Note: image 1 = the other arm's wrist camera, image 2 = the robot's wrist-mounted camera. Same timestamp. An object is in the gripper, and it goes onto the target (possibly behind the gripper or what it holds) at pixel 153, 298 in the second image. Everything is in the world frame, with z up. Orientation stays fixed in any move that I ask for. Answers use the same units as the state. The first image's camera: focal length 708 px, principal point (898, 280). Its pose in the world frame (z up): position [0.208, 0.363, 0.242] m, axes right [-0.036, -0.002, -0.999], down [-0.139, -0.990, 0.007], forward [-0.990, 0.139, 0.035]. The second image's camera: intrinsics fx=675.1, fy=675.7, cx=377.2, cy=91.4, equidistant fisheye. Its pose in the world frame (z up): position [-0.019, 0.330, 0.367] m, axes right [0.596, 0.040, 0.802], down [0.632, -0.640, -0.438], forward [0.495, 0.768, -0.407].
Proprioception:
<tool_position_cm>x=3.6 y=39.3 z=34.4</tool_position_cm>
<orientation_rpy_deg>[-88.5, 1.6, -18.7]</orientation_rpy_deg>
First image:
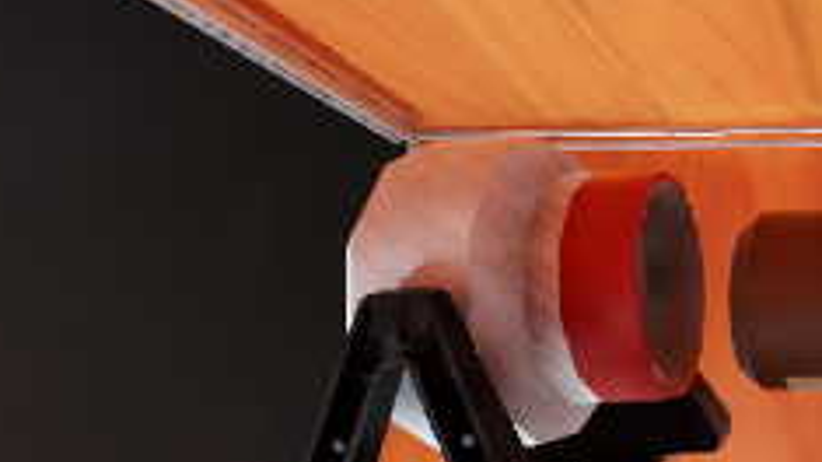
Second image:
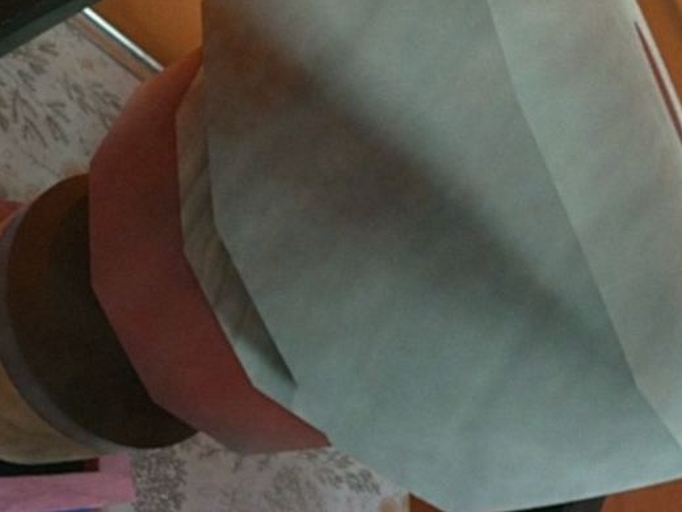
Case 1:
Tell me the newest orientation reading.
[-88.5, 1.6, -18.7]

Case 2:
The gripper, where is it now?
x=3.6 y=39.3 z=34.4

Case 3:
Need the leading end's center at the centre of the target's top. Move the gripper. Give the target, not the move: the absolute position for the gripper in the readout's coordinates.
x=3.3 y=38.9 z=32.6
